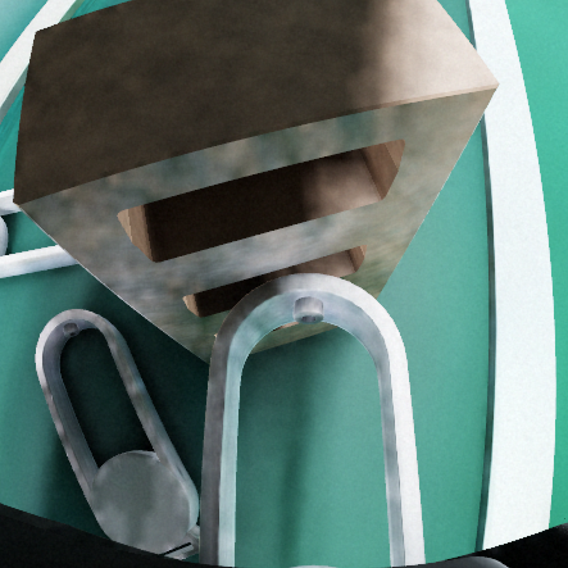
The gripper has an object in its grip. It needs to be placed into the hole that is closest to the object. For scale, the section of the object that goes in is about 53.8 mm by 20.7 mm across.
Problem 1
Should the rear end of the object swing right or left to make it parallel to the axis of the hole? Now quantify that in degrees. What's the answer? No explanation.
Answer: 17 degrees right
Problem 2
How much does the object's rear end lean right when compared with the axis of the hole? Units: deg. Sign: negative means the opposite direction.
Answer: -17
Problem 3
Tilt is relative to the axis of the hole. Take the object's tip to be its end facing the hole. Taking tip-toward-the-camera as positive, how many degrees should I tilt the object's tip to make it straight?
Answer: 14 degrees
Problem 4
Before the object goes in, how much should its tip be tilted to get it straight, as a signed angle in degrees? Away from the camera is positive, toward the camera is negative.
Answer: -14°
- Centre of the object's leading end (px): (308, 285)
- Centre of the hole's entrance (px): (277, 284)
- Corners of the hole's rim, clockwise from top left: (178, 297), (370, 242), (359, 271), (197, 319)
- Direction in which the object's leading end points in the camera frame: [-0.04, -0.79, 0.62]
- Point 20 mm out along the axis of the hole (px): (297, 344)
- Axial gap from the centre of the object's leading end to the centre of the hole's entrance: 3.7 mm
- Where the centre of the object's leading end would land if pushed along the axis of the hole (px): (305, 275)
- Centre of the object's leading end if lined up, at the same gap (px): (281, 295)
